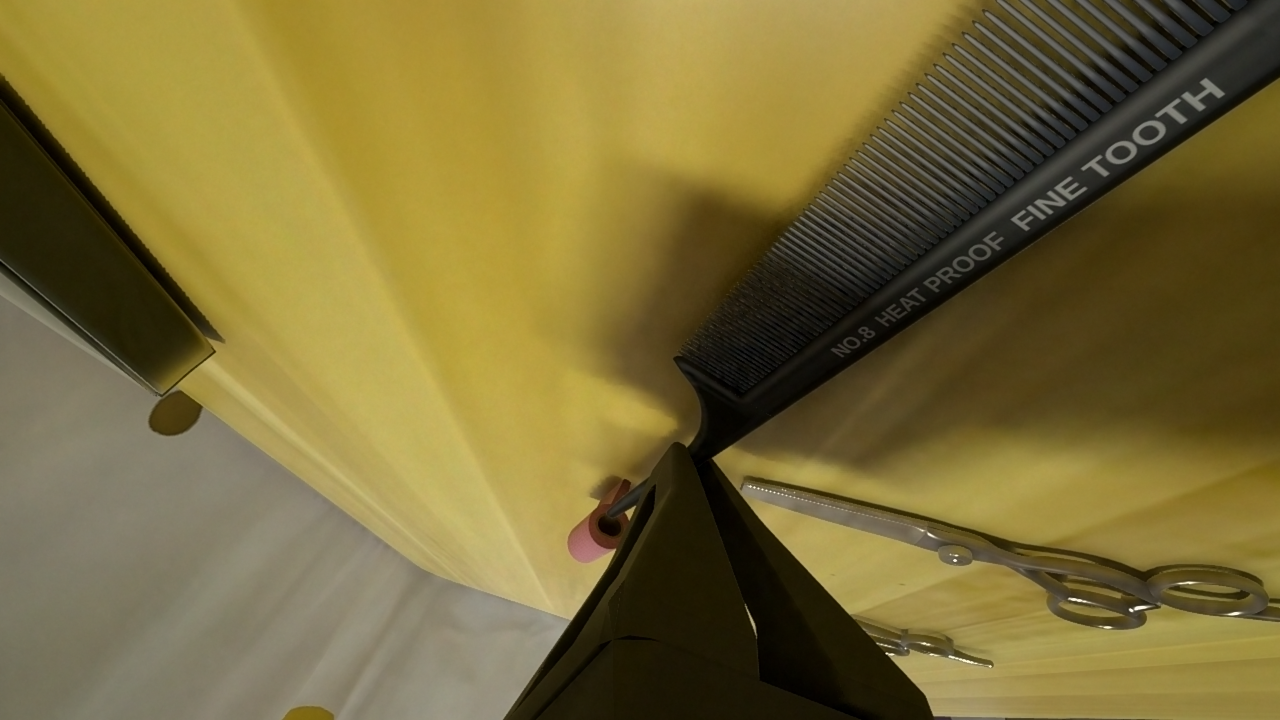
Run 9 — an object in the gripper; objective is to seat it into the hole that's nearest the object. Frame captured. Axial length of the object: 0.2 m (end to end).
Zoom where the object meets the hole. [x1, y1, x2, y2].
[540, 460, 640, 560]
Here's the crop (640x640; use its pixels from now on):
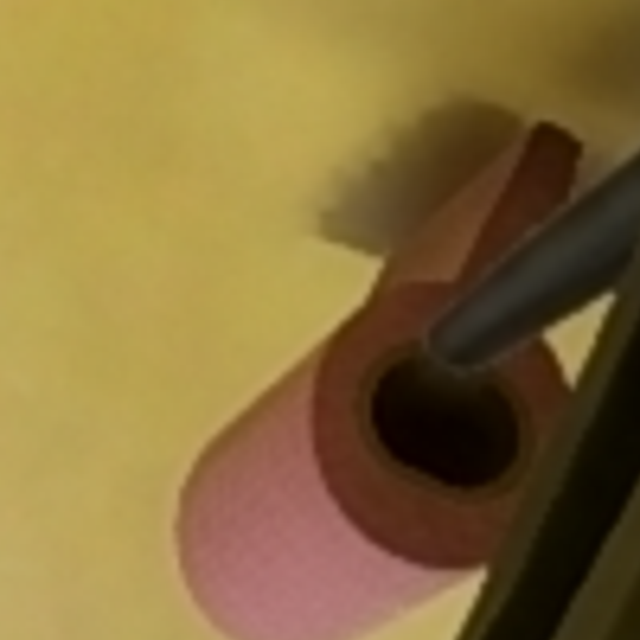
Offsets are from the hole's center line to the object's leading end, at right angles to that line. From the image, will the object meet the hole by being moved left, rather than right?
No
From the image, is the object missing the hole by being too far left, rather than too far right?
Yes
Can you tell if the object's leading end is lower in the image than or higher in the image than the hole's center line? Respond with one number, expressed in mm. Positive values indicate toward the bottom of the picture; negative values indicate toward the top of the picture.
-2.7
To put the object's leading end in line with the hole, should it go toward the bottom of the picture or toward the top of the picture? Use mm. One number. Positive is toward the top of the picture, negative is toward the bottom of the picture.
-2.7
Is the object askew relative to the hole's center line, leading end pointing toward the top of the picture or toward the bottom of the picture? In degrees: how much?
1.4 degrees down
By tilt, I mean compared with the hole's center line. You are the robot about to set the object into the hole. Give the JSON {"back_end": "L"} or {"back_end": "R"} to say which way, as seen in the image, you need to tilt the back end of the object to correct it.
{"back_end": "L"}
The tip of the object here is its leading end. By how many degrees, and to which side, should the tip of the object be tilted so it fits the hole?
4.2° to the right
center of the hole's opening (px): (445, 421)
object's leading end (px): (446, 354)
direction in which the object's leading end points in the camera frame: [-0.42, 0.50, 0.76]
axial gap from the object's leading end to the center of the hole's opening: 5.8 mm
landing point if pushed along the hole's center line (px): (419, 375)
